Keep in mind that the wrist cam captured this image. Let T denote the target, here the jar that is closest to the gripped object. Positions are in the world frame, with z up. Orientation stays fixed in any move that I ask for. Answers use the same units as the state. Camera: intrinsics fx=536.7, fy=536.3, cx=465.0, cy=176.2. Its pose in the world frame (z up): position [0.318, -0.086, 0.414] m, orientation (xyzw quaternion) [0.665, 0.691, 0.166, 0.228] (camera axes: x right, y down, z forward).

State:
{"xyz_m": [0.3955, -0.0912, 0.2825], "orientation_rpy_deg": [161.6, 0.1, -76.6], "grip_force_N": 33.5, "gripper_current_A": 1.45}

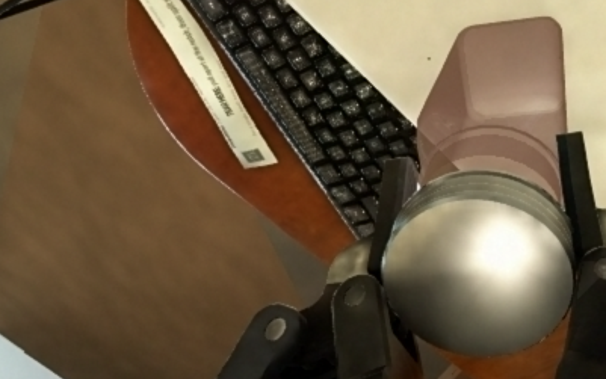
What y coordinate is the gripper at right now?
-0.0912 m
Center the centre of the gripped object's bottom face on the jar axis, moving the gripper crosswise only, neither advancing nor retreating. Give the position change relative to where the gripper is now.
[-0.0017, 0.0000, 0.0000]
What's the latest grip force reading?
33.5 N
